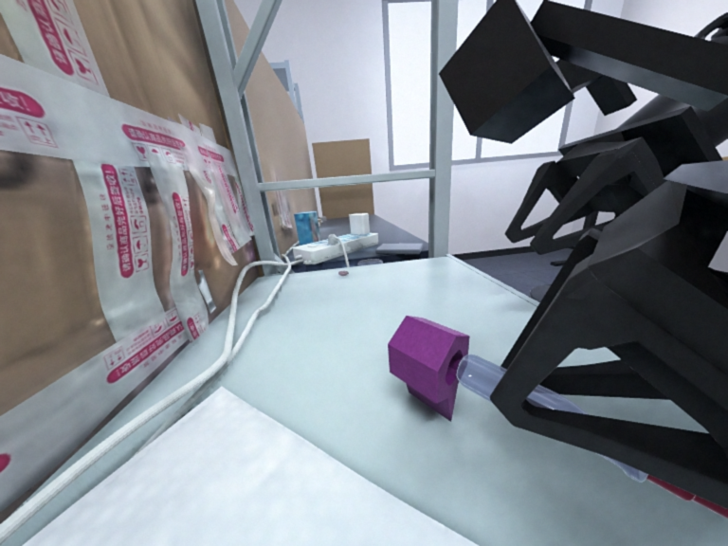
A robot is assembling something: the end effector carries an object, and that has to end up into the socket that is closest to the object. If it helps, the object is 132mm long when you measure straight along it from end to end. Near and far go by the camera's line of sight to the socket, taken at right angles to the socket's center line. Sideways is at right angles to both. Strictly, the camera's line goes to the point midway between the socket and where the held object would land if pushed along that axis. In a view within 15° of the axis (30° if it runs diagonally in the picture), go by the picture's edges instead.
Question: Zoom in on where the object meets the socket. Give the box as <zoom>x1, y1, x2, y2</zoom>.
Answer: <zoom>410, 330, 540, 460</zoom>
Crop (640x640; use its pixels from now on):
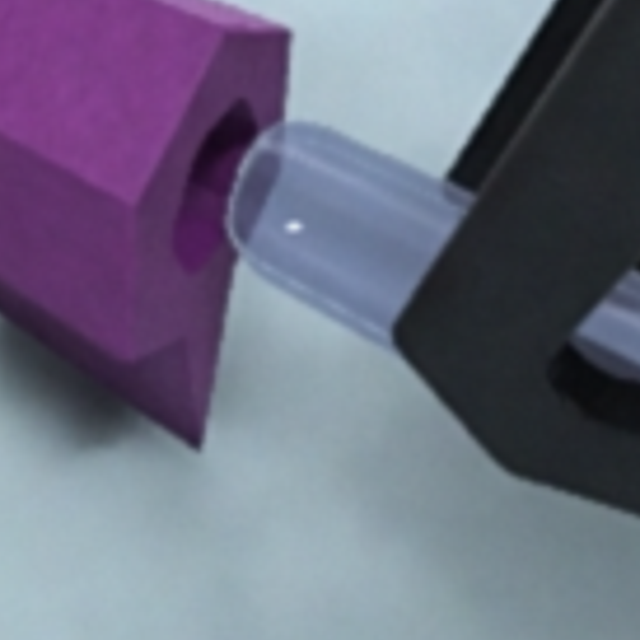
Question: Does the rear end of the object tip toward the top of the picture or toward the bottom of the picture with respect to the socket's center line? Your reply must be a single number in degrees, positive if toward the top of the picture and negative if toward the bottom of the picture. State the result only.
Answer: -1.0
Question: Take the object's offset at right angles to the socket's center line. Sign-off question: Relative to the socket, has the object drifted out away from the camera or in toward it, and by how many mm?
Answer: Out away from the camera, 4.9 mm
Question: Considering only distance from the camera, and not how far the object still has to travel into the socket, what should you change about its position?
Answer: Move it closer to the camera
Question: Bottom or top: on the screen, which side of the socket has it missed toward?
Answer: top
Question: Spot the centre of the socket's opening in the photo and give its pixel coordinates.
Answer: [217, 186]
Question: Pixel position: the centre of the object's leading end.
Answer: [246, 178]
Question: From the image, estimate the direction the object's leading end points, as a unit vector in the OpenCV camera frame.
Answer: [-0.67, -0.21, 0.71]
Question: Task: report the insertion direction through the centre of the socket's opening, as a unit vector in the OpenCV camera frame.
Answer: [-0.68, -0.19, 0.71]
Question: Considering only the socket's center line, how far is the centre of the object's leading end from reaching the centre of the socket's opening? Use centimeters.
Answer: 0.12 cm
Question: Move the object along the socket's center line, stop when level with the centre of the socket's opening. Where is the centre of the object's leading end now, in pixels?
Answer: [237, 173]
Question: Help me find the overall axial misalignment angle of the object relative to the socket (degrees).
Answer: 1.1
